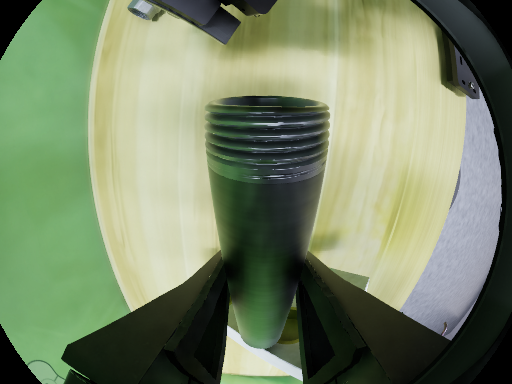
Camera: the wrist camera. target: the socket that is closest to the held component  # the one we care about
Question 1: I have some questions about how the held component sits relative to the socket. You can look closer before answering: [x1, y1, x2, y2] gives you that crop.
[110, 144, 350, 384]
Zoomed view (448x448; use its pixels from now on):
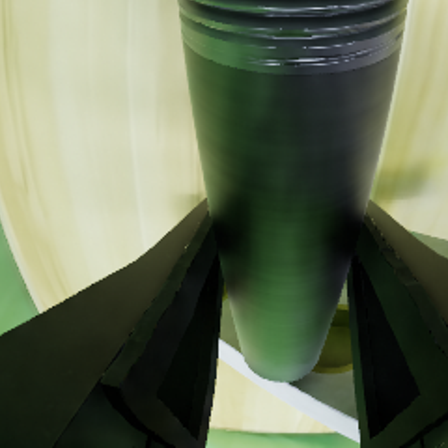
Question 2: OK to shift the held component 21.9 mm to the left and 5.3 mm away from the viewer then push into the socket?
Not yet. That move goes the wrong way. Swing the held component's back end 7° to the left and 16° away from the viewer, pivoting on its leading end. Move the held component 21.9 mm to the right and 5.3 mm away from the viewer. Then push it straight in.
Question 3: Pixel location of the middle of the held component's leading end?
(281, 347)
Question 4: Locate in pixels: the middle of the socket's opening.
(332, 336)
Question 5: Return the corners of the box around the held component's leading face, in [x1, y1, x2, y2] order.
[241, 313, 320, 382]
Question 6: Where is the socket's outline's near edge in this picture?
(339, 367)
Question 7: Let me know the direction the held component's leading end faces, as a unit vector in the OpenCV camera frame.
[0.00, 0.85, 0.53]
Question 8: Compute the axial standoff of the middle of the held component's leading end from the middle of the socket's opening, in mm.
6.3 mm
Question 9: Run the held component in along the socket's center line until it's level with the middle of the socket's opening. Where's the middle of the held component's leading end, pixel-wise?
(283, 354)
